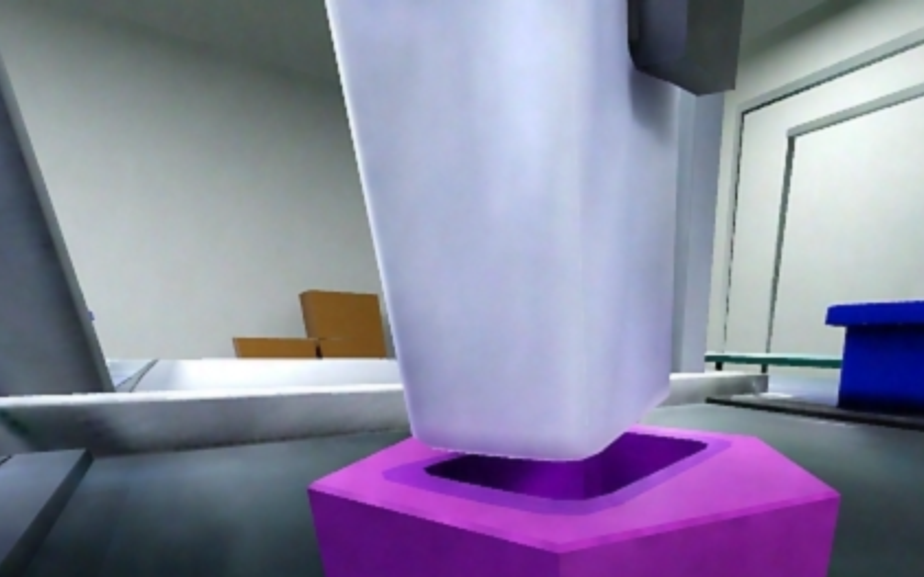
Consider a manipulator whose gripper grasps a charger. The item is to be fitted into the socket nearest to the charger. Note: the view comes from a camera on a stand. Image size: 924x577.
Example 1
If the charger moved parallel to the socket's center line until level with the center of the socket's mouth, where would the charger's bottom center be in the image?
(564, 461)
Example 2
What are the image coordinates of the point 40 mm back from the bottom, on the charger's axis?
(539, 46)
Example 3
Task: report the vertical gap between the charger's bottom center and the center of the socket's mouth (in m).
0.006 m
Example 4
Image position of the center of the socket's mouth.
(584, 454)
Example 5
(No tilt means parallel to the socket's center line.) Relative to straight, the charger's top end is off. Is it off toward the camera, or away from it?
toward
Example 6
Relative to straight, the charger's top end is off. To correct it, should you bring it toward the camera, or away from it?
away
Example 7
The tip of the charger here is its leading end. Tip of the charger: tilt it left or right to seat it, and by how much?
Left by 2°
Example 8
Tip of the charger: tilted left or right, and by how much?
Right by 2°
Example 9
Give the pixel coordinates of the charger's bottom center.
(563, 417)
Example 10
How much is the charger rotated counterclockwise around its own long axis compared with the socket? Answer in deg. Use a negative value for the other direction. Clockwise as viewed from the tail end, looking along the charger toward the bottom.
11
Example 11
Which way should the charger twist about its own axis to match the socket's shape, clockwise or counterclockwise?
clockwise
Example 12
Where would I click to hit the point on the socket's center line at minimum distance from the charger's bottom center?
(584, 413)
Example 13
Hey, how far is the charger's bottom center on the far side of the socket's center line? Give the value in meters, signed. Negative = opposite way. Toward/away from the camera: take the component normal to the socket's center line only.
-0.005
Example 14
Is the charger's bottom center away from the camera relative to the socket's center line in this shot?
no
